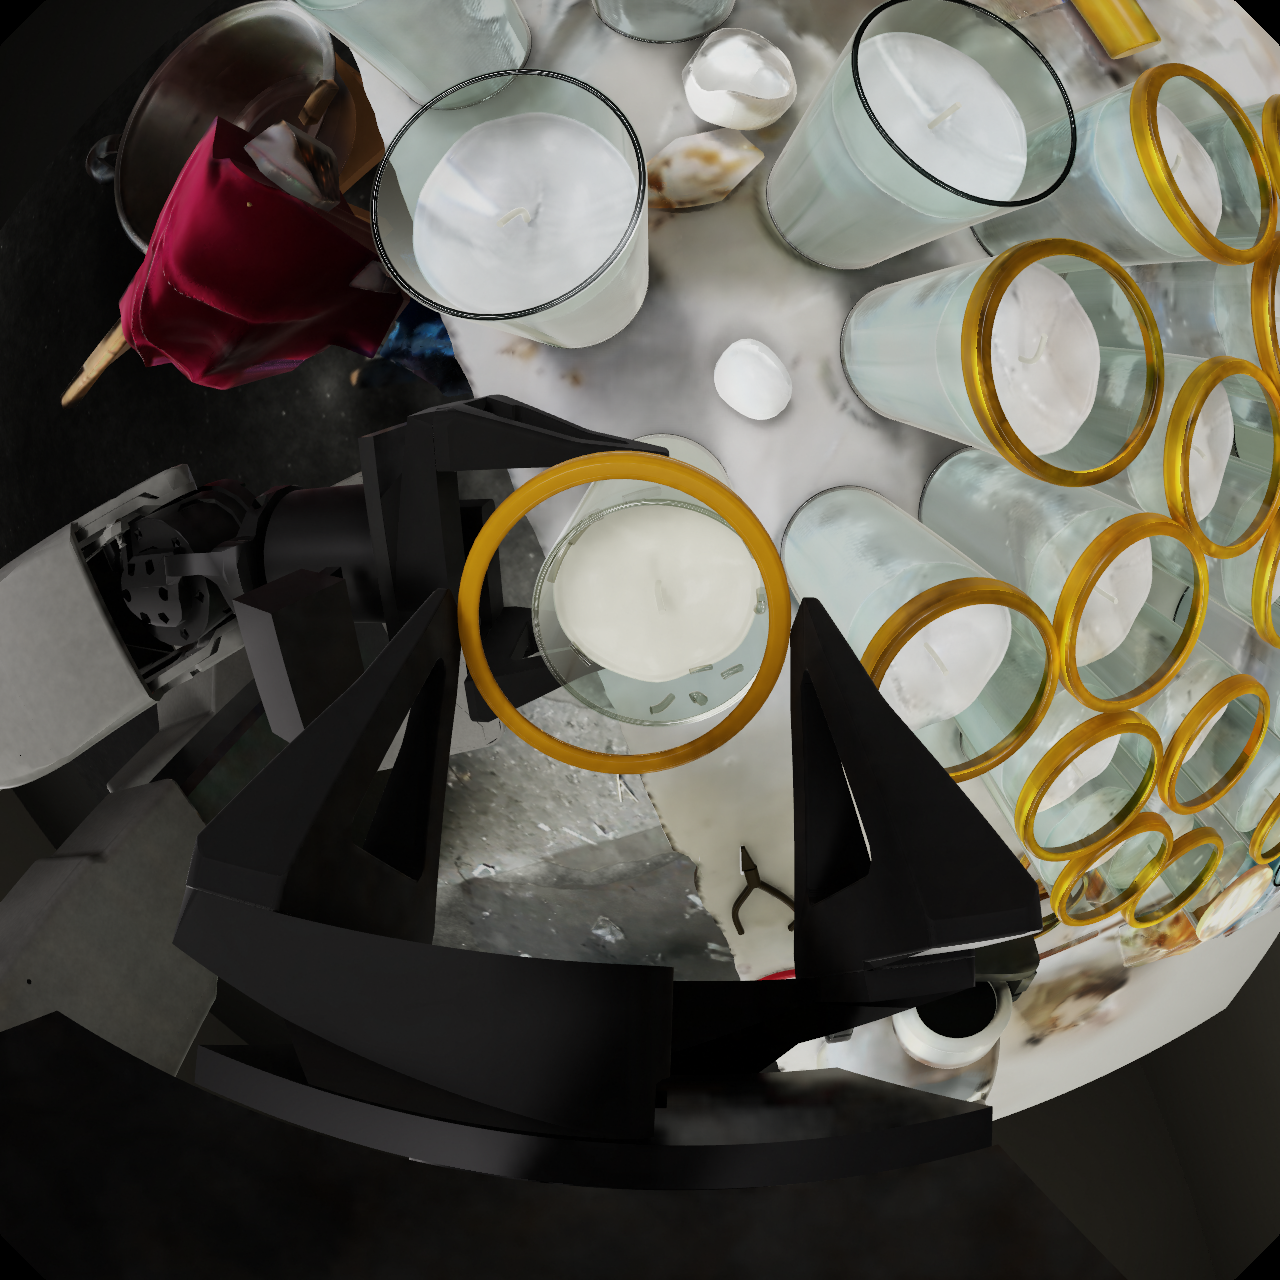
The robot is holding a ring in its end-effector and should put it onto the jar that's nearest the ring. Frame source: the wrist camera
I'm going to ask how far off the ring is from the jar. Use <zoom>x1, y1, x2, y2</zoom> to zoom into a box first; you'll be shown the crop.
<zoom>310, 190, 990, 870</zoom>
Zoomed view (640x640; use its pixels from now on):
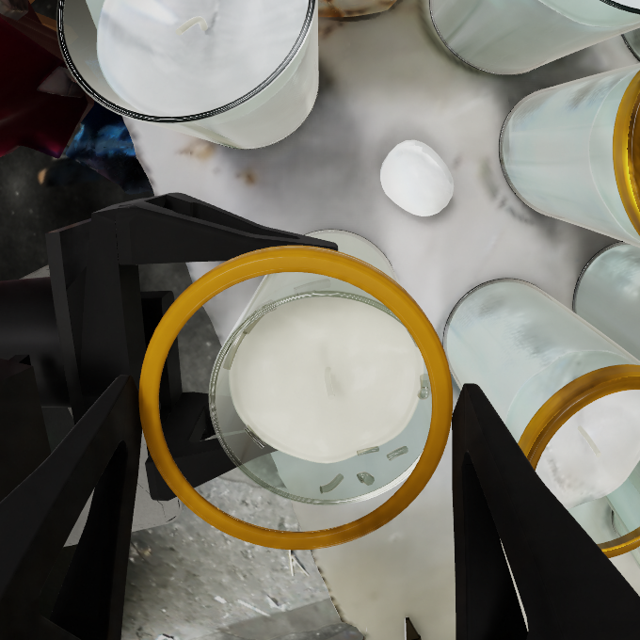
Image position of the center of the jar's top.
(326, 407)
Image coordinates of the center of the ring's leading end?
(295, 402)
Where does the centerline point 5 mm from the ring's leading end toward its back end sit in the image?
(294, 408)
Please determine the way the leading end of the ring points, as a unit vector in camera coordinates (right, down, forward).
[0.02, -0.33, 0.94]
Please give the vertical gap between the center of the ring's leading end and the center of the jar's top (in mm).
23.9 mm
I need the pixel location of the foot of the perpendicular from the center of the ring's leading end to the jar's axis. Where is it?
(324, 446)
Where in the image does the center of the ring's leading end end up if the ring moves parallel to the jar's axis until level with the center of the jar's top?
(301, 367)
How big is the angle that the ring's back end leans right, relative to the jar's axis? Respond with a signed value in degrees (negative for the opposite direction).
+1
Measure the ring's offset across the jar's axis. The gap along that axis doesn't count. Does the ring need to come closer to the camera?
No.
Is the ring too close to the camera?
Yes.
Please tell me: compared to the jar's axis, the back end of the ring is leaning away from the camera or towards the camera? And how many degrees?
towards, 7°
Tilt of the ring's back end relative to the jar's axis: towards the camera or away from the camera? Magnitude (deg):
towards, 7°
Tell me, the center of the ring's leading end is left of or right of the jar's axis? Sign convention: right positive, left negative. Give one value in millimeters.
-8.3
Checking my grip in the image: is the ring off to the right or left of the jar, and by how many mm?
Left, 8.3 mm
